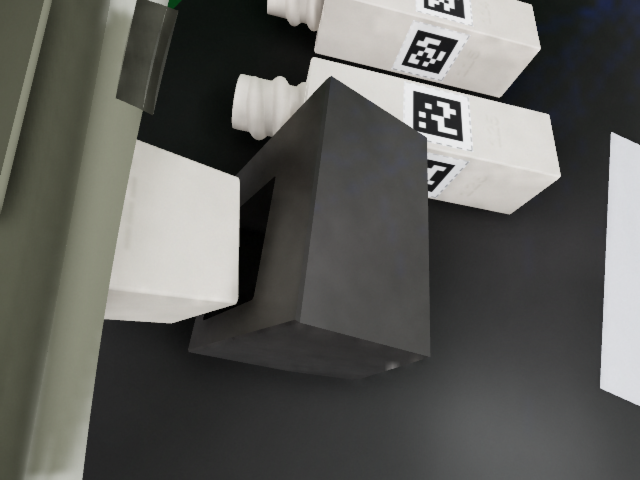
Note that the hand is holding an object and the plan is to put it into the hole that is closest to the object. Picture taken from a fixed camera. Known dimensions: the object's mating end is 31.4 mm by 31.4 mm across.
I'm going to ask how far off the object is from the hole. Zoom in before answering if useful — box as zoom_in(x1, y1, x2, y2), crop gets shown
zoom_in(20, 30, 360, 370)
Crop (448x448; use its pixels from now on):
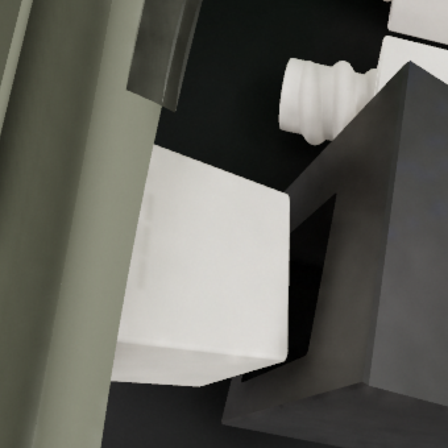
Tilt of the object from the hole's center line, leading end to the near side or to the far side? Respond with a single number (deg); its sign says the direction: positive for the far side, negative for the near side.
14
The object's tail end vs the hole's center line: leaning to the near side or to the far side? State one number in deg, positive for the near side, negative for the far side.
14
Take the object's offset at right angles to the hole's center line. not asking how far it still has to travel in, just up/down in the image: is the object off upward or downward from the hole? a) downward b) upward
a
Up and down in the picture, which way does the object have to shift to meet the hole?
Up
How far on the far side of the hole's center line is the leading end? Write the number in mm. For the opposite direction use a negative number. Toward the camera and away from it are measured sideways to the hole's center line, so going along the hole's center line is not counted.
-0.8
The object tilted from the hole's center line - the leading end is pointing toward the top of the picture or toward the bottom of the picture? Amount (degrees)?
Up, 5°
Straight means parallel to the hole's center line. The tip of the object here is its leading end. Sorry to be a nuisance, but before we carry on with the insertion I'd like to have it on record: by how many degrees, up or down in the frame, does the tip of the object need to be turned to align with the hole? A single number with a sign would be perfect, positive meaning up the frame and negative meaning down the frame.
-5°
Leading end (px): (244, 295)
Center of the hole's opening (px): (286, 292)
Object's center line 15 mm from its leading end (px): (167, 279)
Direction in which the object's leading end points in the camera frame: [0.70, 0.21, 0.69]
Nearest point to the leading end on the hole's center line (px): (248, 279)
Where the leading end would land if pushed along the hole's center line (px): (282, 307)
